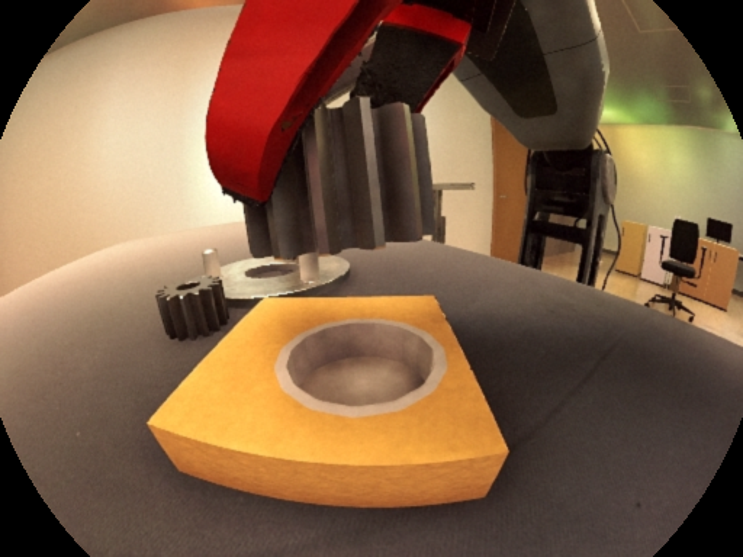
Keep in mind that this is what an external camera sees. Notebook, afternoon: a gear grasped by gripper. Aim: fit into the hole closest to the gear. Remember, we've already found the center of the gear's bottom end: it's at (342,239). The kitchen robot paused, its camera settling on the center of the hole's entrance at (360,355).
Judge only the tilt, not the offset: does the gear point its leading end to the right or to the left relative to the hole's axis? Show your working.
Leading end at (342,239)
20 mm back along its center line: (333,153)
If it were straight, that would be at (339,152)
The difference has a component of 6.5 px to the left
At about 4.45 px/mm, that's 6.5 / 4.45 = 1.5 mm
Its top leans asin(1.5 / 20) = 4° that way, so its leading end points to the right
Answer: right

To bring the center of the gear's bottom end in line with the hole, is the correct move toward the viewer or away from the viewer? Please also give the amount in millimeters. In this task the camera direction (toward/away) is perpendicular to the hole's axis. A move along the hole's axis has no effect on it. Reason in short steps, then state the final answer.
Leading end at (342,239), hole at (360,355)
Gap along the axis ≈ 35.7 mm
Pushed straight in, it lands at (351,369)
Its miss has a component of 13.2 px toward the viewer
Scale that way ≈ 1.94 px/mm
Offset = 13.2 / 1.94 = 6.8 mm
Answer: away, 6.8 mm

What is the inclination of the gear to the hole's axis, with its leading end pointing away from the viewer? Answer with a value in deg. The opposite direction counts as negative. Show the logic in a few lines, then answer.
Leading end at (342,239)
20 mm back along its center line: (333,153)
If it were straight, that would be at (339,152)
The difference has a component of 0.5 px away from the viewer
At about 0.72 px/mm, that's 0.5 / 0.72 = 0.7 mm
Its top leans asin(0.7 / 20) = 2° that way, so its leading end points toward the viewer
Answer: -2
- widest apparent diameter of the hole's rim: 147 px
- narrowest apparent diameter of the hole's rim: 83 px
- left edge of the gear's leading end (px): (255,251)
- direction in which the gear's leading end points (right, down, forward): [0.10, 0.96, 0.26]
